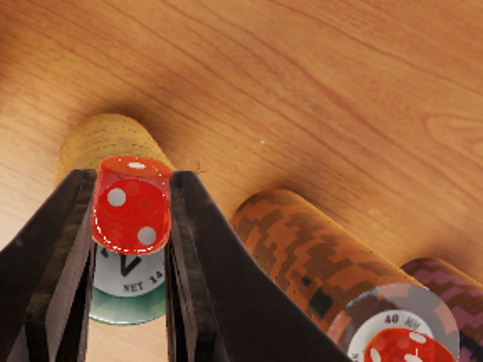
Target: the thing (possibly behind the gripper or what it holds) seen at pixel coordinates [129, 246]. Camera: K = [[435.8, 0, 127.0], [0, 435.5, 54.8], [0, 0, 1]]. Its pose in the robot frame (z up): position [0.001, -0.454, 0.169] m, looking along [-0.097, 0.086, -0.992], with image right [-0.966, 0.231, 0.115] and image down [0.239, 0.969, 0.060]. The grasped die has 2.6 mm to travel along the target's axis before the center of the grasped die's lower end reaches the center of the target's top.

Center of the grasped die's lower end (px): (132, 188)
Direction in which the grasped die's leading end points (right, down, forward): [0.02, -0.04, 1.00]
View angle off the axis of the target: 28.0°
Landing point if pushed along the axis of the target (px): (130, 184)
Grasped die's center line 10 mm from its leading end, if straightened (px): (138, 205)
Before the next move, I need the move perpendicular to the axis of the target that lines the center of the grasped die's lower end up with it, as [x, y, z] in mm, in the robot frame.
[3.9, 14.8, 0.0]
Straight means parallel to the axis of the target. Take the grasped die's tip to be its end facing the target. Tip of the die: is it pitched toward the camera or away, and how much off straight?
Away, 3.0°
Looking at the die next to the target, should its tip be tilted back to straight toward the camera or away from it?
Its tip should be tilted back toward the camera.
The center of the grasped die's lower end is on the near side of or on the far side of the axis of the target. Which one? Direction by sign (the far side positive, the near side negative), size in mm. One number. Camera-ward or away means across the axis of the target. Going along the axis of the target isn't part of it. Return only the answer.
-15
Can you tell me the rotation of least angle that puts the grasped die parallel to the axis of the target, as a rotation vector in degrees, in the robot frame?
[-3, -7, 0]
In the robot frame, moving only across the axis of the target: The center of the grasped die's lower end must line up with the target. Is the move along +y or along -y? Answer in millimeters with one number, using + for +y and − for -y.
15
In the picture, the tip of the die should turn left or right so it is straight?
left
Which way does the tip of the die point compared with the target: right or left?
Right
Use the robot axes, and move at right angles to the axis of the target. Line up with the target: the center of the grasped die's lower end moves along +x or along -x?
+x
